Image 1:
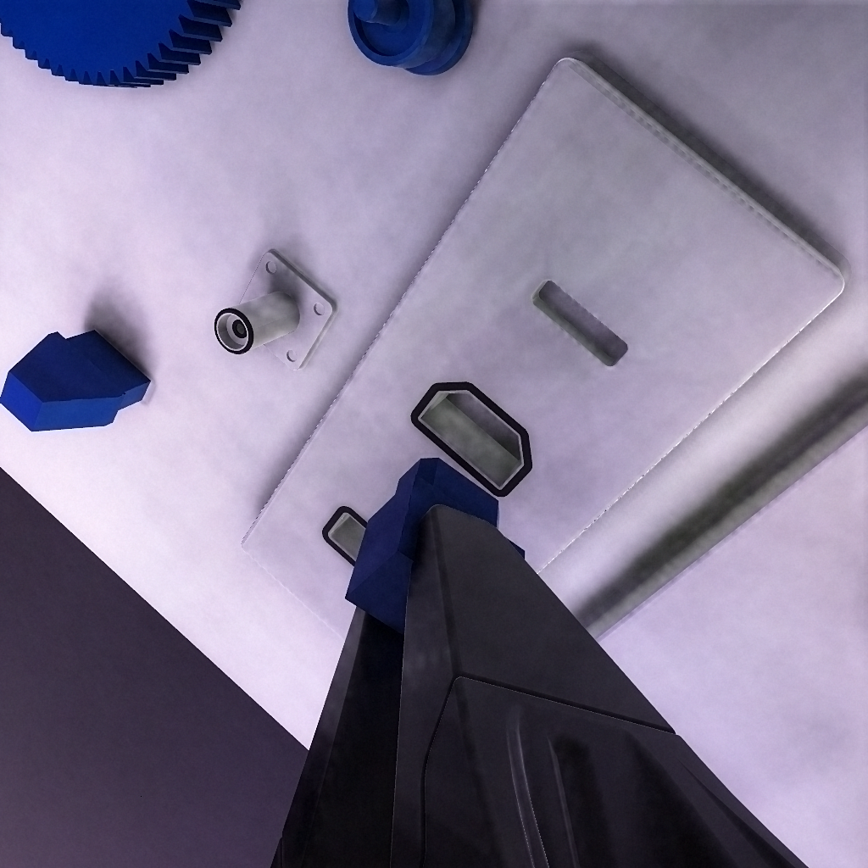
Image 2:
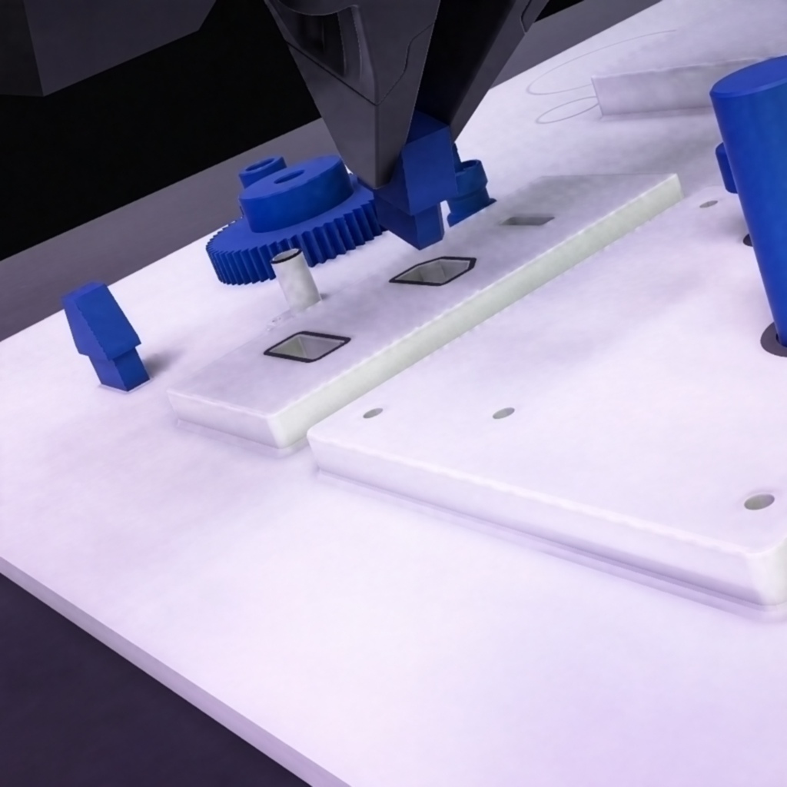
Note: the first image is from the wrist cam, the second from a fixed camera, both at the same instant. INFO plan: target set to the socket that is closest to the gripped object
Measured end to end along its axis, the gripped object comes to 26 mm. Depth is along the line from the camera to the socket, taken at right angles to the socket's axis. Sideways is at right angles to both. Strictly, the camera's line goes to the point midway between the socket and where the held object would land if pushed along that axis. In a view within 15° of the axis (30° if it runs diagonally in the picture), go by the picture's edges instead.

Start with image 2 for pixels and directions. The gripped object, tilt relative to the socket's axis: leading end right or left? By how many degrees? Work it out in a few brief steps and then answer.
Leading end at [413, 229]
10 mm back along its center line: [407, 189]
If it were straight, that would be at [397, 187]
The difference has a component of 8.1 px right
At about 4.65 px/mm, that's 8.1 / 4.65 = 1.7 mm
Its rear end leans asin(1.7 / 10) = 10° that way, so its leading end points left
So: 10° left

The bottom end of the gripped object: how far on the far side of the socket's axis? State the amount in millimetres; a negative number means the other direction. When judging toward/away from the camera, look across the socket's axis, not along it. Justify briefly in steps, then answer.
Image 2: leading end at [413, 229], socket at [436, 270]
Image 1: leading end at [453, 493], socket at [475, 434]
Let g be the gap along the axis, d the offset away from image 2's camera, and s the offset to the right in image 2
s ≈ -1.7 mm
In image 2 it looks 10.1 mm out along the axis: 0.96 g + 0.27 d = 10.1
In image 1 it looks 4.0 mm across the axis (right is positive): -0.88 d + 0.48 s = 4.0
Solving: g = 12.1 mm, d = -5.5 mm
So: -5.5

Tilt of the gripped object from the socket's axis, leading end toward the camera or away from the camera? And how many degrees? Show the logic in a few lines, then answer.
If it were straight, the gripped object would be seen about 76° from end-on
It's seen about 60° from end-on
Its rear end leans 76 - 60 = 16° toward the camera, so its leading end points away from the camera
So: 16° away

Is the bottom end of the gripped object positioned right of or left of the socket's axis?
left
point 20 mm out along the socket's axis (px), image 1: [430, 482]
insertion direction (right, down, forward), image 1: [0.39, -0.37, 0.84]
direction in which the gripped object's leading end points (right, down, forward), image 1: [0.12, -0.55, 0.82]
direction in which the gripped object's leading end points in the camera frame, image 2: [0.14, 0.80, 0.59]
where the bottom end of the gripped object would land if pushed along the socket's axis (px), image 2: [432, 279]
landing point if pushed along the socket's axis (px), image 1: [478, 463]

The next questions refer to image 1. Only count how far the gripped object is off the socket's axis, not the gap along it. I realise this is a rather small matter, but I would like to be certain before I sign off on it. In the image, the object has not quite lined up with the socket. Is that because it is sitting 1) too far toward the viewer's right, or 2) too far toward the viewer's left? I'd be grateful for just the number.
1

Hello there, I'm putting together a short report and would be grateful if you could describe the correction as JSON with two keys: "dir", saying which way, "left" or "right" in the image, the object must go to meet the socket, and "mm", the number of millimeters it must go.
{"dir": "left", "mm": 3.8}

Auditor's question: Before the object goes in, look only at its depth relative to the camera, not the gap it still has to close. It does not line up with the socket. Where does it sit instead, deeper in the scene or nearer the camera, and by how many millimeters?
Deeper in the scene, 4.2 mm

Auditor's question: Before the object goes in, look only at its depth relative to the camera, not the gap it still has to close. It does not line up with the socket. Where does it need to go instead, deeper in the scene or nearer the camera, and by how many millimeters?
Nearer the camera, 4.2 mm

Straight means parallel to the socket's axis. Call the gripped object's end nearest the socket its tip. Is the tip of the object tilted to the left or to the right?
The tip is tilted to the left.

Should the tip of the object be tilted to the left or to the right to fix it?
The tip should be tilted to the right.
